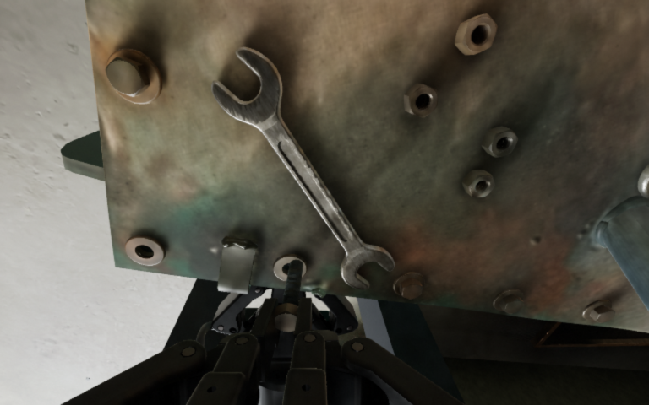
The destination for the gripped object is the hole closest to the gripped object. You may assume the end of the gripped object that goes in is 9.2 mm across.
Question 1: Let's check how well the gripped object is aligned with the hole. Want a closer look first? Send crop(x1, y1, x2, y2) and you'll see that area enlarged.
crop(260, 220, 360, 320)
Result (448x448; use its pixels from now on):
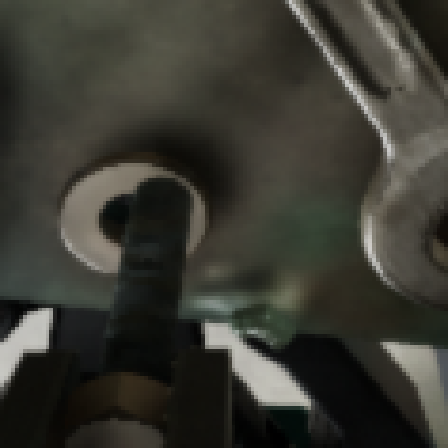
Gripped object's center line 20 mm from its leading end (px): (147, 295)
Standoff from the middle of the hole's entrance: 2.7 mm
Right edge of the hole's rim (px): (171, 221)
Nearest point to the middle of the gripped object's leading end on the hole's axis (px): (134, 232)
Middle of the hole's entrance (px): (134, 220)

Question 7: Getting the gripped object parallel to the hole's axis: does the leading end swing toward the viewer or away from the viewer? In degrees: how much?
0 degrees
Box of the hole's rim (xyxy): [98, 192, 171, 248]

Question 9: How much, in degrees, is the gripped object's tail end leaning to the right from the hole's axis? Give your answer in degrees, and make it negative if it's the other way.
-5

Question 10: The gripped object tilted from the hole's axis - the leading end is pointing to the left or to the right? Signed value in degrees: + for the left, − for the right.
-5

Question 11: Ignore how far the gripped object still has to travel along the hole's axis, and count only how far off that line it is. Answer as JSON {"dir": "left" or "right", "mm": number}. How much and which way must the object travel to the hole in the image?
{"dir": "left", "mm": 4.2}

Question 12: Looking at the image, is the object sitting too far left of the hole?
No
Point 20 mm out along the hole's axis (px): (129, 318)
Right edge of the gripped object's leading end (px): (194, 200)
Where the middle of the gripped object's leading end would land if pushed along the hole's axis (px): (163, 185)
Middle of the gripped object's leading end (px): (163, 197)
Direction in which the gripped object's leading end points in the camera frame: [0.02, -0.46, 0.89]

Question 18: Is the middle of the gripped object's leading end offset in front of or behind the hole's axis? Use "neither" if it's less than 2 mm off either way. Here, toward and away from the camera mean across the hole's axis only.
In front

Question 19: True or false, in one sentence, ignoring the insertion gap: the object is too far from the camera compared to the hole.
False, it is not too far from the camera.
